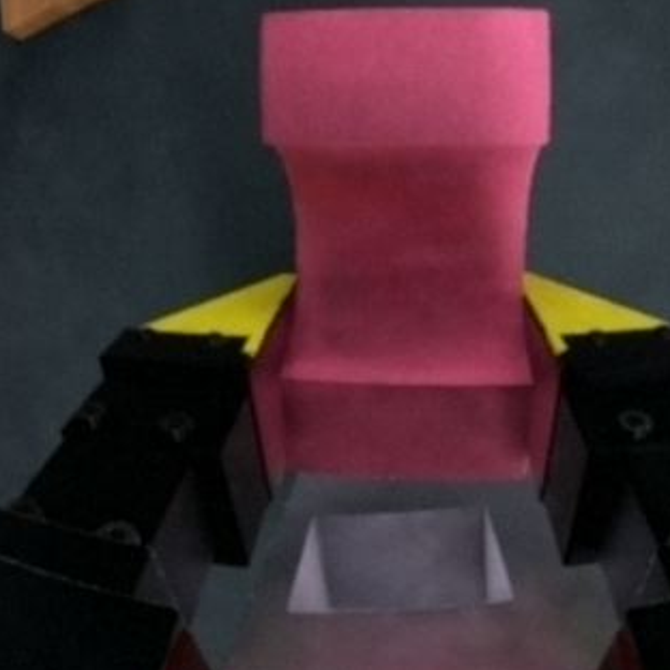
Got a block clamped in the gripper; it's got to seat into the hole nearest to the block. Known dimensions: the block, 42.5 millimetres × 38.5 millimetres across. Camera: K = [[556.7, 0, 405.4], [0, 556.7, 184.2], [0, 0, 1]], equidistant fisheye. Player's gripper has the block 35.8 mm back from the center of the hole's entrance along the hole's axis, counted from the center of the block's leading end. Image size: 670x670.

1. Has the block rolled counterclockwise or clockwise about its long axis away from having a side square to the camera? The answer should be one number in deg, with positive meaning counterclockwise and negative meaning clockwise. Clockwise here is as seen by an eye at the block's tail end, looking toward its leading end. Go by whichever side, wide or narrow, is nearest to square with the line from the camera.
-3

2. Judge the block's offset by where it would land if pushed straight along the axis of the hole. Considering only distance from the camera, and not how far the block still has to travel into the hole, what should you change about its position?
Move it farther from the camera

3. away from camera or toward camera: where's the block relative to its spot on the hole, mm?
toward camera, 3.1 mm

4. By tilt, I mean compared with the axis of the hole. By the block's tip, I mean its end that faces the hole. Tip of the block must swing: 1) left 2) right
2

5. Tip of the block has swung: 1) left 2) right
1

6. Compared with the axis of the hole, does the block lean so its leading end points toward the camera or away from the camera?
Away

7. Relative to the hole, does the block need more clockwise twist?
No.

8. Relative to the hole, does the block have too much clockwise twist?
Yes.

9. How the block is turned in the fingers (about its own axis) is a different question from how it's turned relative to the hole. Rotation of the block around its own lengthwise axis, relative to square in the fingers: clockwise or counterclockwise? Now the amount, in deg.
Clockwise, 3°
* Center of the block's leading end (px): [409, 422]
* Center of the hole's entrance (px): [399, 556]
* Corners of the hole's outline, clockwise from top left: [313, 515], [485, 505], [514, 599], [286, 611]
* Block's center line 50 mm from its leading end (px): [409, 178]
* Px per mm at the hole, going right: 4.4
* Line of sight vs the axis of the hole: 55°
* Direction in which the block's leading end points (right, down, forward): [0.00, 0.99, 0.13]
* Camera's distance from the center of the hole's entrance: 13.7 cm
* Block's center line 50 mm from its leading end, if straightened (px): [391, 178]
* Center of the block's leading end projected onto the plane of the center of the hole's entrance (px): [420, 561]
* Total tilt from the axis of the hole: 11°
